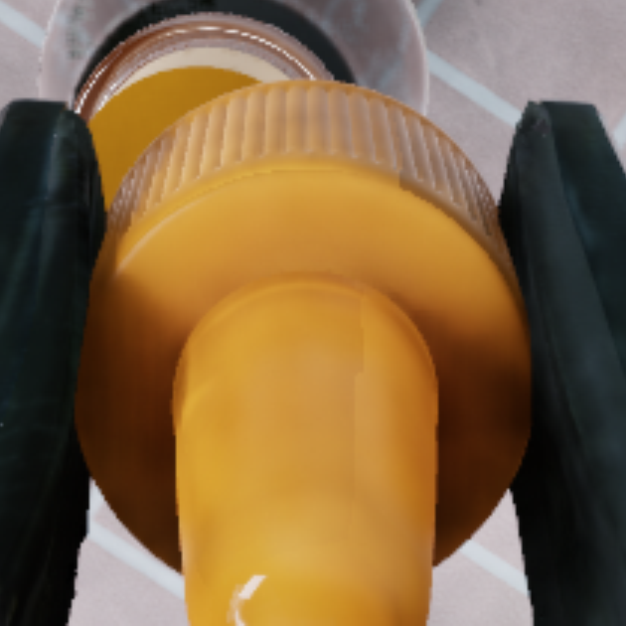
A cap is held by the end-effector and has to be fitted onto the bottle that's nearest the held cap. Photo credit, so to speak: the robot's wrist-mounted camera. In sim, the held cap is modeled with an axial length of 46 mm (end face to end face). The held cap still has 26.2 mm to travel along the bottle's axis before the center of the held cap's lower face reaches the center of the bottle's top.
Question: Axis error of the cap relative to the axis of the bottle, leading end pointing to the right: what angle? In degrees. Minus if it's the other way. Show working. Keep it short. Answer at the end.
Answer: Leading end at [303, 279]
30 mm back along its center line: [304, 476]
If it were straight, that would be at [302, 436]
The difference has a component of 2.0 px to the right
At about 17.97 px/mm, that's 2.0 / 17.97 = 0.1 mm
Its rear end leans asin(0.1 / 30) = 0° that way
So: 0

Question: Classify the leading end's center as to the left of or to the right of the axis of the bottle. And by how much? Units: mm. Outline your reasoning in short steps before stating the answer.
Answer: Leading end at [303, 279], bottle at [197, 199]
Gap along the axis ≈ 26.2 mm
Pushed straight on, it lands at [304, 199]
Its miss has a component of 106.9 px to the right
Scale that way ≈ 10.51 px/mm
Offset = 106.9 / 10.51 = 10.2 mm
So: 10.2 mm right

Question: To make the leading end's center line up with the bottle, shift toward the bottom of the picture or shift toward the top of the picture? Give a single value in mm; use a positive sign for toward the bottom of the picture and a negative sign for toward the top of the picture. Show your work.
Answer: Leading end at [303, 279], bottle at [197, 199]
Gap along the axis ≈ 26.2 mm
Pushed straight on, it lands at [304, 199]
Its miss has a component of 1.3 px toward the bottom of the picture
Scale that way ≈ 10.43 px/mm
Offset = 1.3 / 10.43 = 0.1 mm
So: -0.1

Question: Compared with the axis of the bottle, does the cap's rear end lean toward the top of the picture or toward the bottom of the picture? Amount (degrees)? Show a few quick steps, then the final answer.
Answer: Leading end at [303, 279]
30 mm back along its center line: [304, 476]
If it were straight, that would be at [302, 436]
The difference has a component of 41.5 px toward the bottom of the picture
At about 17.76 px/mm, that's 41.5 / 17.76 = 2.3 mm
Its rear end leans asin(2.3 / 30) = 4° that way, so its leading end points toward the top of the picture
So: 4° down

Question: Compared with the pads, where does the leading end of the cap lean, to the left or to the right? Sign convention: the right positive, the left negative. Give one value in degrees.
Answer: 1

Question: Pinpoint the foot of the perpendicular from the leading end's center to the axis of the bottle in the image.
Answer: [171, 278]
